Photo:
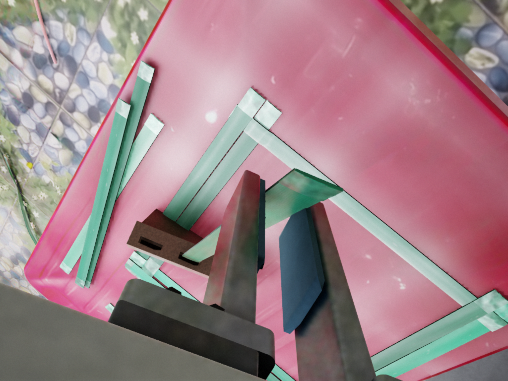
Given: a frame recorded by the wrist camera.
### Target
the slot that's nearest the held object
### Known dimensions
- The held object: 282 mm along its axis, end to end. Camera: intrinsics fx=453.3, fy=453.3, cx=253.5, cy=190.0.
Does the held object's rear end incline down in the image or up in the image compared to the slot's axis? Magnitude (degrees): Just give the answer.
up, 1°
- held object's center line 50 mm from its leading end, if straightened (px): [195, 254]
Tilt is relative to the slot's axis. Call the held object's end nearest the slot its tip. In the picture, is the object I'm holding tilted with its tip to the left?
Yes
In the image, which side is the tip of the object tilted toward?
Left
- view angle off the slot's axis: 6°
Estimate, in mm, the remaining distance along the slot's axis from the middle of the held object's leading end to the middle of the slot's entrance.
Hard to tell from nearly end-on: probably 0 to 13 mm. A side view would help.
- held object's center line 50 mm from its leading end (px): [198, 253]
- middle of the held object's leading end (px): [190, 259]
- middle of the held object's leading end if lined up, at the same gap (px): [190, 259]
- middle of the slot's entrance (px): [190, 259]
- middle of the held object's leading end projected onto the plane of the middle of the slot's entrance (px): [189, 259]
